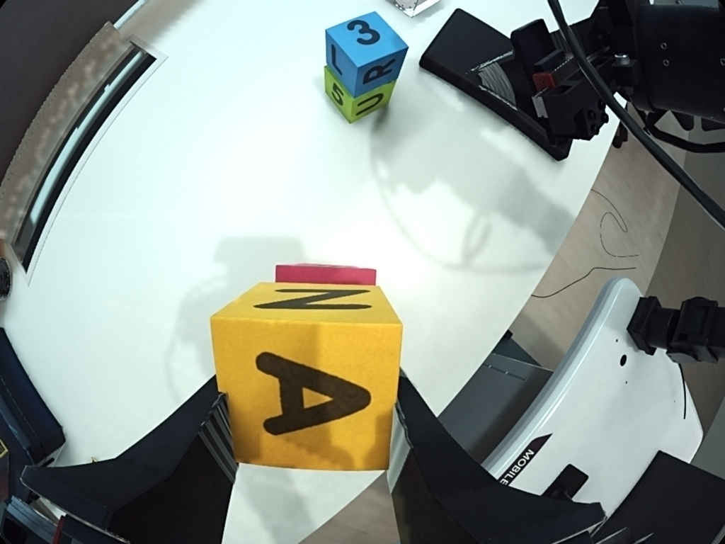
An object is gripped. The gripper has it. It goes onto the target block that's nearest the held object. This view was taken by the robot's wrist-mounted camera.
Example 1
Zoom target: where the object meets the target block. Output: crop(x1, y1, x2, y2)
crop(160, 160, 420, 420)
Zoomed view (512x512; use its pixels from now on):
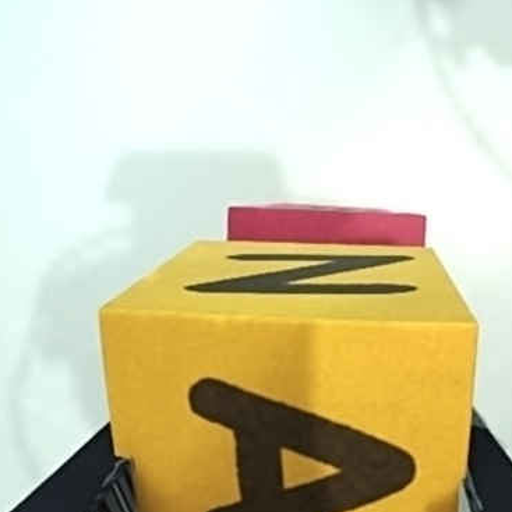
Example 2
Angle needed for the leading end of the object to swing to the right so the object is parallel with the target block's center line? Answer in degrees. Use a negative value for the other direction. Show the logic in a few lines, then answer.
Leading end at x=312, y=356
50 mm back along its center line: x=285, y=485
If it were straight, that would be at x=292, y=448
The difference has a component of 8.7 px to the left
At about 7.36 px/mm, that's 8.7 / 7.36 = 1.2 mm
Its tail end leans asin(1.2 / 50) = 1° that way, so its leading end points to the right
Answer: -1
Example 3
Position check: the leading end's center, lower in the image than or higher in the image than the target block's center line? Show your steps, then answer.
Leading end at x=312, y=356, target block at x=323, y=310
Gap along the axis ≈ 24.5 mm
Pushed straight on, it lands at x=317, y=332
Its miss has a component of 21.6 px toward the bottom of the picture
Scale that way ≈ 3.9 px/mm
Offset = 21.6 / 3.9 = 5.5 mm
Answer: lower
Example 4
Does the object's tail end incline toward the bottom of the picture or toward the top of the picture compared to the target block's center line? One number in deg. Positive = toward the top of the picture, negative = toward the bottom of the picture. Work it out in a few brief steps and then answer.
Leading end at x=312, y=356
50 mm back along its center line: x=285, y=485
If it were straight, that would be at x=292, y=448
The difference has a component of 37.6 px toward the bottom of the picture
At about 6.58 px/mm, that's 37.6 / 6.58 = 5.7 mm
Its tail end leans asin(5.7 / 50) = 7° that way, so its leading end points toward the top of the picture
Answer: -7
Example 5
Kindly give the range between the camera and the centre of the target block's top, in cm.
15.3 cm
